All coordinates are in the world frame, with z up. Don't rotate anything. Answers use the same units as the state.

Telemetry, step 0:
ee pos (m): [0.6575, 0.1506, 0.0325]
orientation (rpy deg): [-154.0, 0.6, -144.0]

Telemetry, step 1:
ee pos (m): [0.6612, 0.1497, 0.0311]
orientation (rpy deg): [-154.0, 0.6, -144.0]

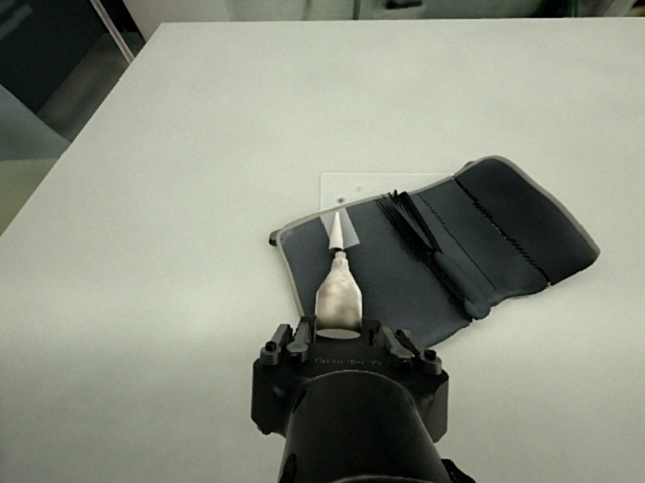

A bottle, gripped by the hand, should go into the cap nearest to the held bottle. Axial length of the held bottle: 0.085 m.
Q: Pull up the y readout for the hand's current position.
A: 0.1497 m
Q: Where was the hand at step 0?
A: [0.6575, 0.1506, 0.0325]
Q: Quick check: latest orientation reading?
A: [-154.0, 0.6, -144.0]
